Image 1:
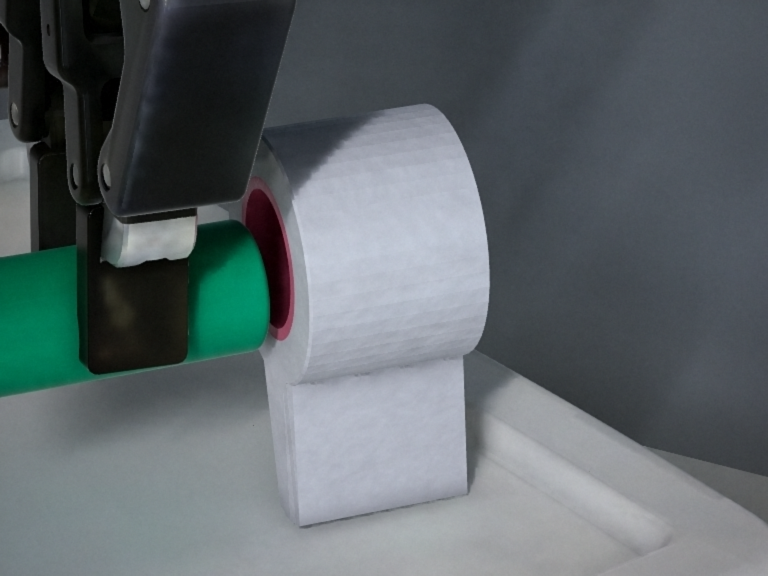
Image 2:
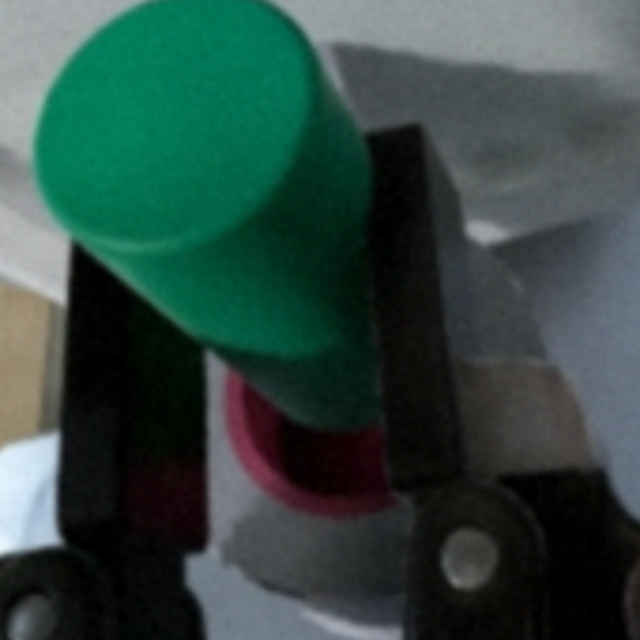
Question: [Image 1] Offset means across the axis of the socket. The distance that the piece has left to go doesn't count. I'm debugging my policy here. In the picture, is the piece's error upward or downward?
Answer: Downward
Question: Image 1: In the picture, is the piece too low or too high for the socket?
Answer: It's too low in the picture.
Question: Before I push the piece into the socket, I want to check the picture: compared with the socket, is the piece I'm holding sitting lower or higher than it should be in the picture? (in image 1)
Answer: lower
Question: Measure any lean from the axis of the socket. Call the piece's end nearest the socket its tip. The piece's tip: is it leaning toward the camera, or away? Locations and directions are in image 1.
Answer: away
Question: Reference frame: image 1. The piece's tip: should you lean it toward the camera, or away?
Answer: toward
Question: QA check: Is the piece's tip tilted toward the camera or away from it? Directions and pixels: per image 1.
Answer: The tip is tilted 4° away from the camera.
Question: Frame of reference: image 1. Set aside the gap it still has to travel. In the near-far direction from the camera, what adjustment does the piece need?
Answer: Move it nearer the camera.
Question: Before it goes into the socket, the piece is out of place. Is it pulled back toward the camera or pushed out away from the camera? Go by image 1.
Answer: Pushed out
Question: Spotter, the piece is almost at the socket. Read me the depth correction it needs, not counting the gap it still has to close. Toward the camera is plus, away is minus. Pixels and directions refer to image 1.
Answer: +4.2 mm
